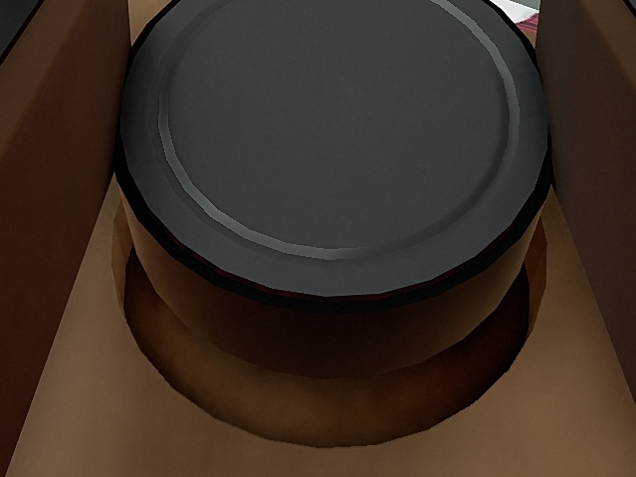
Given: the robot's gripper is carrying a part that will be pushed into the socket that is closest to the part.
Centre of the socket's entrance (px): (329, 231)
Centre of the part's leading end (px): (330, 197)
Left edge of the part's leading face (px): (136, 186)
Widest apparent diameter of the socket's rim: 436 px
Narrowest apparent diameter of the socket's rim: 381 px
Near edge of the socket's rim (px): (318, 448)
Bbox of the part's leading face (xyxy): [134, 48, 525, 384]
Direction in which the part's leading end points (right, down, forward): [-0.01, 0.60, 0.80]
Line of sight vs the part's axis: 32°
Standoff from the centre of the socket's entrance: 3.1 mm
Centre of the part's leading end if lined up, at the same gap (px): (330, 213)
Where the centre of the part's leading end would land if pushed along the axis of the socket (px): (329, 215)
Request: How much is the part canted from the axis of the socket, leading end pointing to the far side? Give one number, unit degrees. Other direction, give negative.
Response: 1
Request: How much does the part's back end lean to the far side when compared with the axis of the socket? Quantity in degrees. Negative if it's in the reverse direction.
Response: -1
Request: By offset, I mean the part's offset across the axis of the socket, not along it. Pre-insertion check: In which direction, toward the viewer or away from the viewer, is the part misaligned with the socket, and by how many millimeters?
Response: Away from the viewer, 1.6 mm
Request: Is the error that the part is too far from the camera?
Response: Yes
